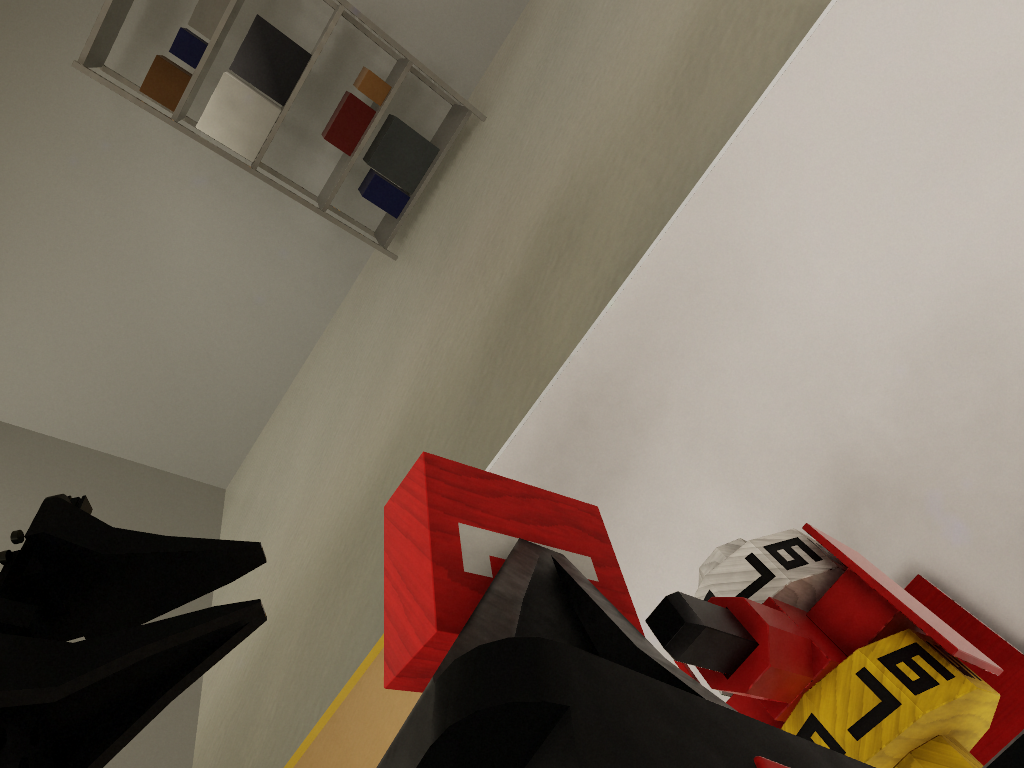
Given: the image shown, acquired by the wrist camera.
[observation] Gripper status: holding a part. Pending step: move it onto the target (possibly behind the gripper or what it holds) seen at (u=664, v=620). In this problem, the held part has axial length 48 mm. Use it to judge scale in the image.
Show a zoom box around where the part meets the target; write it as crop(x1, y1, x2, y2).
crop(500, 490, 770, 760)
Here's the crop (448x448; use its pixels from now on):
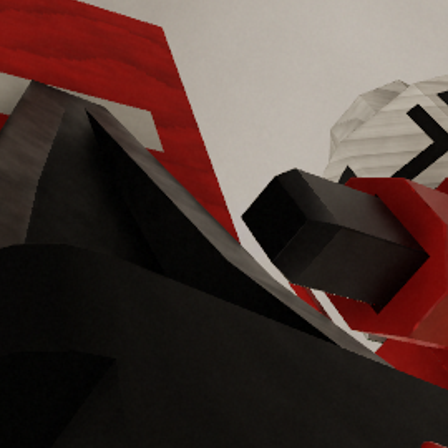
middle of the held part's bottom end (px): (162, 183)
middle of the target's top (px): (273, 217)
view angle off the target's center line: 37.0°
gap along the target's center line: 24.7 mm
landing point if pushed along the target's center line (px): (273, 216)

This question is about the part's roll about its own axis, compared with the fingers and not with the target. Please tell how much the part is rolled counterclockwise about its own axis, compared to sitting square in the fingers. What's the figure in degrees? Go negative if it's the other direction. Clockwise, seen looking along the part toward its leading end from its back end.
-12.3

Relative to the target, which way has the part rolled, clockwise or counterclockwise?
clockwise

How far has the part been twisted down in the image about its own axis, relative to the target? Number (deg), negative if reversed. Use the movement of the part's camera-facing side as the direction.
9.5

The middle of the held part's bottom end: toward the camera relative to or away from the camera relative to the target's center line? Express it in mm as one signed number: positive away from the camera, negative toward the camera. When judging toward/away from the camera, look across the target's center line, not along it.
0.0

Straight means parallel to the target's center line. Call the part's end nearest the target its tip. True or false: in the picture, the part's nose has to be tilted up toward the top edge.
False

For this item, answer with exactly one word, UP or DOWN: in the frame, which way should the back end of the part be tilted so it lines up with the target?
UP

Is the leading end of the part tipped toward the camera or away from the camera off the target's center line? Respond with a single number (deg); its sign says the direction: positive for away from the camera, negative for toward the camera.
-6.5
